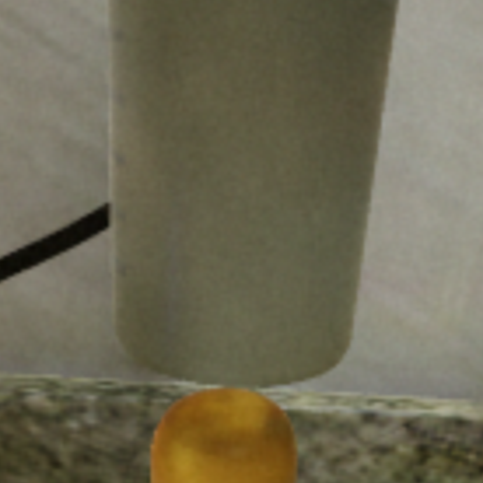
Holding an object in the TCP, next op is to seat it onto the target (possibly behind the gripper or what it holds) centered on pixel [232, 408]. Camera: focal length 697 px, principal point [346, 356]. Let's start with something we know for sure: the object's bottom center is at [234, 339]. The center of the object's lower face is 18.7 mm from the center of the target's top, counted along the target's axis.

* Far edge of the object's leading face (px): [237, 299]
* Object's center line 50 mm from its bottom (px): [249, 107]
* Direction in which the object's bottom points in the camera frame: [-0.12, 0.90, 0.42]
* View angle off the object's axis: 66 degrees
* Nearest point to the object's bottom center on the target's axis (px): [237, 339]
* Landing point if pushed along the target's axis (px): [230, 408]
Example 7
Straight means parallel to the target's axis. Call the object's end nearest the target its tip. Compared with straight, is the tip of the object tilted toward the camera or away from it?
The tip is tilted 3° toward the camera.
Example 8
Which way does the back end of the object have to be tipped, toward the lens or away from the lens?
Toward the lens
